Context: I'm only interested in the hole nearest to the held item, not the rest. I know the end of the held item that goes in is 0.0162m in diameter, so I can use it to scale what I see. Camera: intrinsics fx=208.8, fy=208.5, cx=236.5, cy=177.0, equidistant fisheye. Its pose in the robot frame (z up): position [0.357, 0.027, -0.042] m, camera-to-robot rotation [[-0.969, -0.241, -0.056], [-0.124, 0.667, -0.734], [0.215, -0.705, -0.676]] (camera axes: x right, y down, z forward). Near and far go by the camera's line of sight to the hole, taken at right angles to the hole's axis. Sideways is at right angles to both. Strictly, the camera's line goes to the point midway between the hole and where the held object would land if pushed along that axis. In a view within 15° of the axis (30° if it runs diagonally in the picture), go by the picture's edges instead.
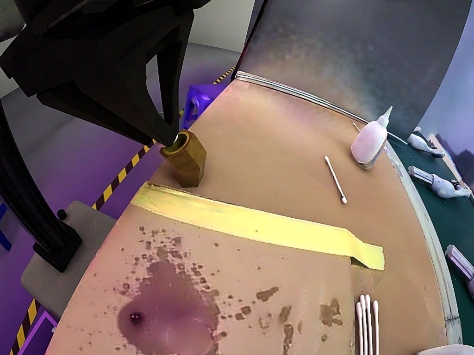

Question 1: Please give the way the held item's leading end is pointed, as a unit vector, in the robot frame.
[-0.29, -0.20, -0.93]
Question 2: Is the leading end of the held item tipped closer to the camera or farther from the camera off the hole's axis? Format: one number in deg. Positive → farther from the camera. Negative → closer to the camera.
8
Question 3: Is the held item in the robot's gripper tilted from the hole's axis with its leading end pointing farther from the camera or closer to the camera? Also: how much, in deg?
farther, 8°
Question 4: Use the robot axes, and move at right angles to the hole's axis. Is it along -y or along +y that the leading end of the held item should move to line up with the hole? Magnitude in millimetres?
+y, 1 mm
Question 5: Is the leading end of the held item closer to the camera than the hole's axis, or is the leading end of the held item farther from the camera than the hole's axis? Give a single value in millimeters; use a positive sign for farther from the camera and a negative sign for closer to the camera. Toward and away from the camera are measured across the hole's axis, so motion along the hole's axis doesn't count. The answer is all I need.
4
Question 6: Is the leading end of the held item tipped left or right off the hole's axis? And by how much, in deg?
left, 10°
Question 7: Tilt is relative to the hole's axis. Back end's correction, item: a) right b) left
b
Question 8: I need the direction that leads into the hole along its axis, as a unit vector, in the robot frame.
[-0.50, -0.22, -0.84]
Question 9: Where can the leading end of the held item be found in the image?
(167, 139)
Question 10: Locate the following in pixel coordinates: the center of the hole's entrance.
(175, 142)
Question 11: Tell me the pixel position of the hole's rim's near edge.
(180, 148)
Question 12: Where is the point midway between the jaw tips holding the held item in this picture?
(162, 138)
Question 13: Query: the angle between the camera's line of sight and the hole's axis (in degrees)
59°
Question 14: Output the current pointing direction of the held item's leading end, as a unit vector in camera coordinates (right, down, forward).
[0.11, 0.59, 0.80]
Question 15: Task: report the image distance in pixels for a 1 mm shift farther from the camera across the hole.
0.7
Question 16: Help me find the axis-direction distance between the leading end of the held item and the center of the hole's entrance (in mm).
4 mm
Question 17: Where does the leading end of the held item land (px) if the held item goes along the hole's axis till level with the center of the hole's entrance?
(170, 143)
